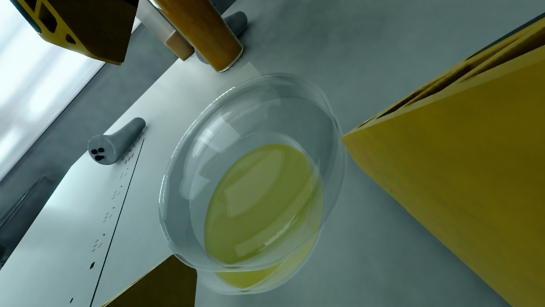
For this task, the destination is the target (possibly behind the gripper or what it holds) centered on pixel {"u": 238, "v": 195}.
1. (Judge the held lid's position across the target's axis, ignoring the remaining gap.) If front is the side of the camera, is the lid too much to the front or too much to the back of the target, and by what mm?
Too much to the front, 7.4 mm.
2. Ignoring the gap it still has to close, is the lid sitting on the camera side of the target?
Yes
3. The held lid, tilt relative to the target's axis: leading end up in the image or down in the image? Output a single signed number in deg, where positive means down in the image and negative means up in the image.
0
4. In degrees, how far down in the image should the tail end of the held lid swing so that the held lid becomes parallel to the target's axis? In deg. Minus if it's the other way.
0
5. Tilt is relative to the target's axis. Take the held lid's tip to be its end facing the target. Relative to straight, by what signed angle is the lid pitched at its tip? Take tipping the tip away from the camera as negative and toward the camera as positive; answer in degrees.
-5°
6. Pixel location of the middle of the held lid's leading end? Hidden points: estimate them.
(253, 165)
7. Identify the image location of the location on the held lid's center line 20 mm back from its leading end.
(230, 149)
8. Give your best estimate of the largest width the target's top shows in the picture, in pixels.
174 px
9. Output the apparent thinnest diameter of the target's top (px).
116 px
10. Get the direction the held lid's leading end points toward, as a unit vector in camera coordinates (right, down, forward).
[0.48, 0.46, 0.74]
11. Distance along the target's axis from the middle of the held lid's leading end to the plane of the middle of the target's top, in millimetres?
9.5 mm
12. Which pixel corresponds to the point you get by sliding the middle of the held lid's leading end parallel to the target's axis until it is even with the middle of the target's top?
(262, 172)
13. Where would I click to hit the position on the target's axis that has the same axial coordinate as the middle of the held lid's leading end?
(228, 189)
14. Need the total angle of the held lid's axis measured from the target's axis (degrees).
5 degrees
